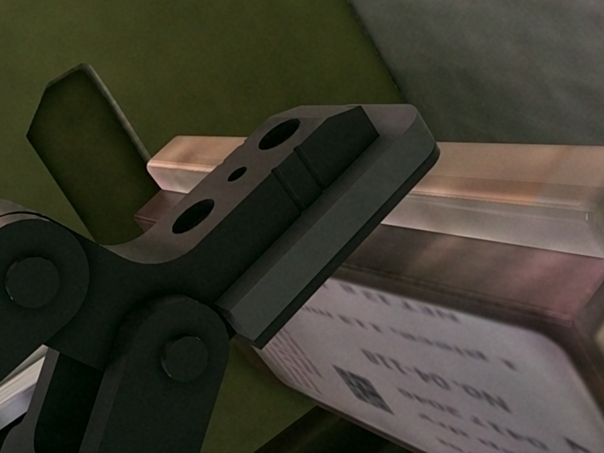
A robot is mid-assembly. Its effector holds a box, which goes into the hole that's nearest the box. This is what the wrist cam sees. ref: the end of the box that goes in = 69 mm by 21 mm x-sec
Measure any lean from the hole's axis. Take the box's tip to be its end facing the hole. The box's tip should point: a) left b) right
b

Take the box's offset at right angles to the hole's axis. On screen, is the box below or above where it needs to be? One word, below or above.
below

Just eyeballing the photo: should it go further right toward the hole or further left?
It should go further left.

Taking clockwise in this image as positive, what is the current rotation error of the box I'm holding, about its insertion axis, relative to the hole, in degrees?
-8°
